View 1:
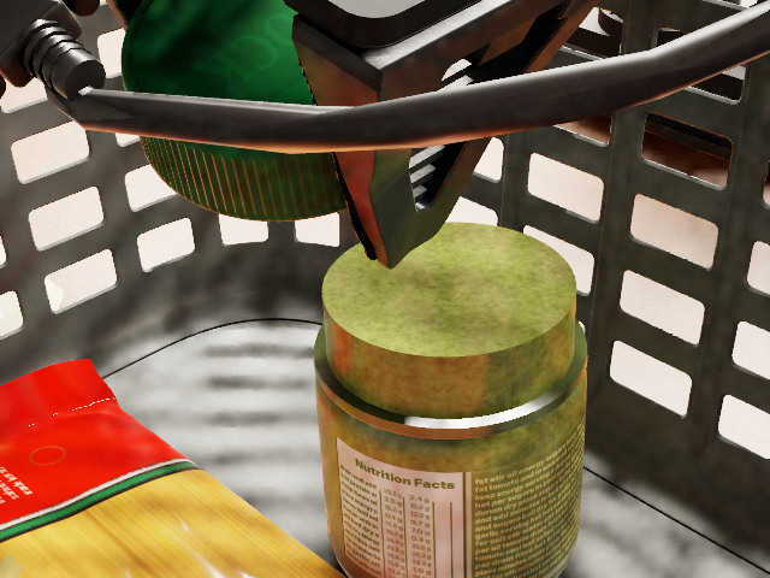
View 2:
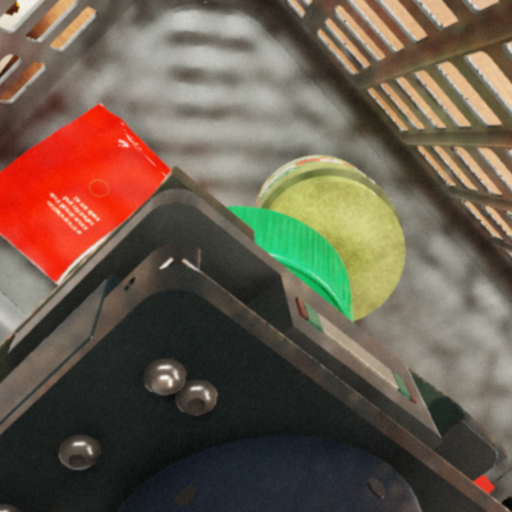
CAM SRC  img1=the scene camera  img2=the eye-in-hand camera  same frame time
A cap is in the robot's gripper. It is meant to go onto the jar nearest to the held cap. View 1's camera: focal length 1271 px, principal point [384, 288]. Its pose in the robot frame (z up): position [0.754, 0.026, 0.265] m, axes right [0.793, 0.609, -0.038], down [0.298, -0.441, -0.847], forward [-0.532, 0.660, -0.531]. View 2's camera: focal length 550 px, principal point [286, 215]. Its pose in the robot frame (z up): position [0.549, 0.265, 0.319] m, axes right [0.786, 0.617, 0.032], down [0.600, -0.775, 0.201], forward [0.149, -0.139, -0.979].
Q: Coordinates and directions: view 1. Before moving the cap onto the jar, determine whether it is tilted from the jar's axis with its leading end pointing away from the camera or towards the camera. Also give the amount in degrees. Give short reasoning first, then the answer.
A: If it were straight, the cap would be seen about 66° from end-on
It's seen about 46° from end-on
Its tail end leans 66 - 46 = 20° towards the camera, so its leading end points away from the camera
So: 20 degrees away
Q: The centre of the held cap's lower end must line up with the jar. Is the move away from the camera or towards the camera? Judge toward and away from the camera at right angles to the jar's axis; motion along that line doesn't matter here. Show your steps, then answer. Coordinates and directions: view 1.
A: View 1: leading end at [293, 102], jar at [448, 283]
View 2: leading end at [244, 295], jar at [331, 255]
Let g be the gap along the axis, d the offset away from view 1's camera, and s the offset to the right in view 1
s ≈ -33.0 mm
In view 1 it looks 39.5 mm out along the axis: 0.85 g + 0.53 d + 0.03 s = 39.5
In view 2 it looks 1.5 mm out along the axis: 0.29 g - 0.89 d + 0.35 s = 1.5
Solving: g = 47.2 mm, d = 0.7 mm
So: towards
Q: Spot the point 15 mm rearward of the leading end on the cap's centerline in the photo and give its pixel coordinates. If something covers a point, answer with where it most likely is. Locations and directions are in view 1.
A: [283, 51]
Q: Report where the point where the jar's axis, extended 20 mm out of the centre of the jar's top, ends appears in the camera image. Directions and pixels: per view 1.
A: [447, 208]
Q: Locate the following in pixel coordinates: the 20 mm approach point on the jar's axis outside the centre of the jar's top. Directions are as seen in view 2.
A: [337, 270]
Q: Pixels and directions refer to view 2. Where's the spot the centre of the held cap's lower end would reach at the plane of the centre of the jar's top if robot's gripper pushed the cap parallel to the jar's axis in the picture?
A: [249, 254]
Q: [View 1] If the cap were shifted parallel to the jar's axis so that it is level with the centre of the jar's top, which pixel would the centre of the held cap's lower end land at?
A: [308, 287]
